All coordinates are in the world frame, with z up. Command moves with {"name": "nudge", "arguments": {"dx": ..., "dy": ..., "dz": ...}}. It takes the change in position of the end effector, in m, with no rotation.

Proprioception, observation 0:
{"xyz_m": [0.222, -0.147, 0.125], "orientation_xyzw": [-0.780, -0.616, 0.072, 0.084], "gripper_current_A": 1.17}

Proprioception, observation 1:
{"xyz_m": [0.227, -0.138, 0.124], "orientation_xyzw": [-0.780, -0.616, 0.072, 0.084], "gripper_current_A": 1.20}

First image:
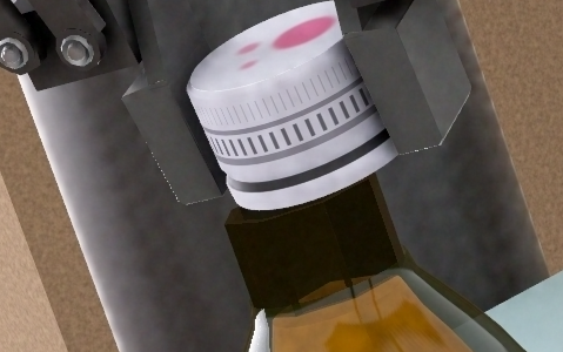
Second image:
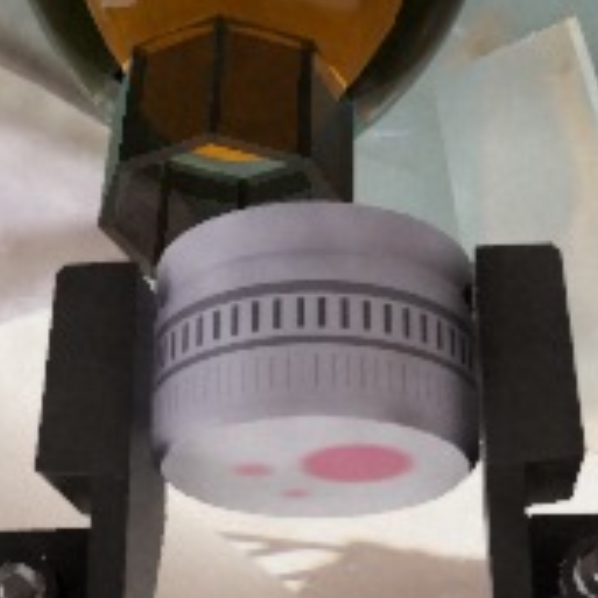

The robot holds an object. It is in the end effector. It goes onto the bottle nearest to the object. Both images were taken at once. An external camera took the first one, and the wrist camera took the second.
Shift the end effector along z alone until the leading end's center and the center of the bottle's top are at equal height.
{"name": "nudge", "arguments": {"dx": 0.000, "dy": 0.000, "dz": -0.005}}

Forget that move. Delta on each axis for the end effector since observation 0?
[0.005, 0.009, -0.001]
